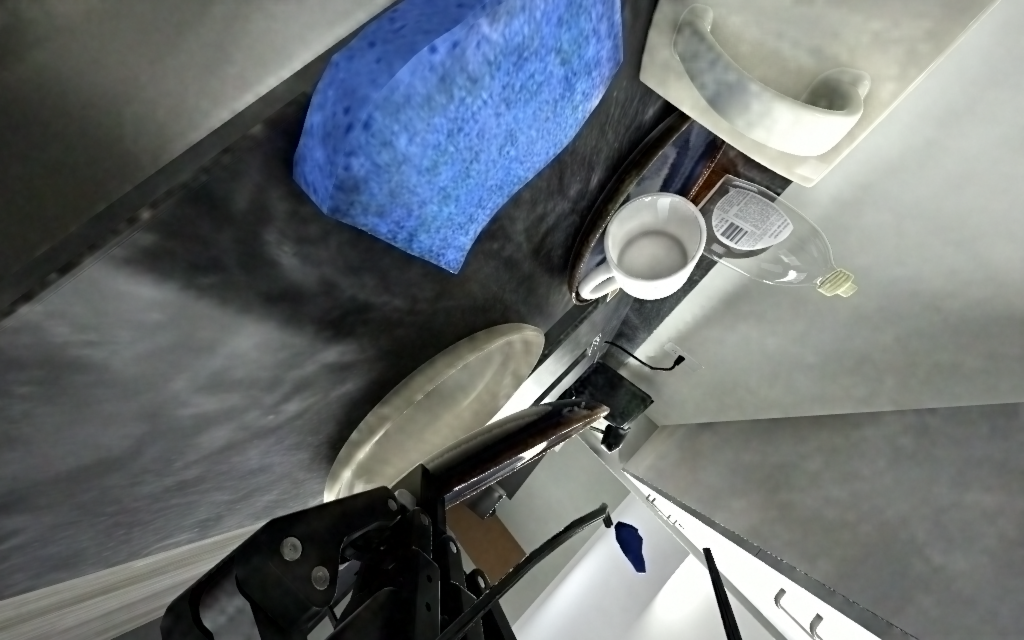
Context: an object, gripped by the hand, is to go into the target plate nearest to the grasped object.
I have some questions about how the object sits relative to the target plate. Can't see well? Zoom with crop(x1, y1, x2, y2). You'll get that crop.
crop(190, 170, 660, 640)
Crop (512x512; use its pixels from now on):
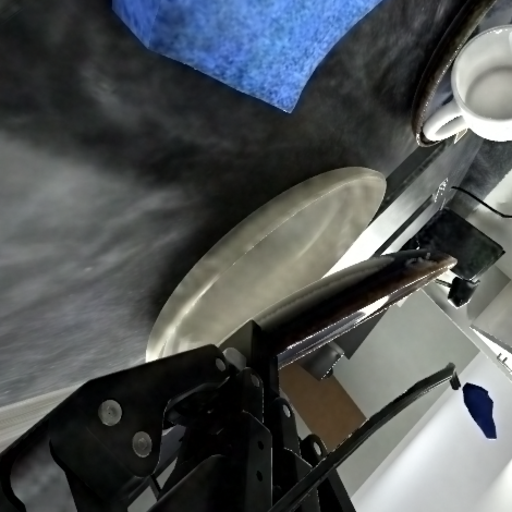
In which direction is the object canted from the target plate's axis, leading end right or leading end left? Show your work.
Leading end at (316, 302)
20 mm back along its center line: (327, 326)
If it were straight, that would be at (333, 322)
The difference has a component of 7.6 px left
At about 1.36 px/mm, that's 7.6 / 1.36 = 5.6 mm
Its back end leans asin(5.6 / 20) = 16° that way, so its leading end points right
=> right
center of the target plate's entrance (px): (292, 275)
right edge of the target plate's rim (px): (383, 193)
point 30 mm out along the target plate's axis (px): (315, 303)
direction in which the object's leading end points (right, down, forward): [-0.45, -0.78, 0.43]
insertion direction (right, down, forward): [-0.68, -0.65, 0.34]
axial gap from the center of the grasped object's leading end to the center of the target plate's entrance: 30.2 mm
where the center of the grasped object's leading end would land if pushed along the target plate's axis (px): (293, 273)
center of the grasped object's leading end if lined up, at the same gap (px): (315, 303)
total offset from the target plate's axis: 1.8 mm
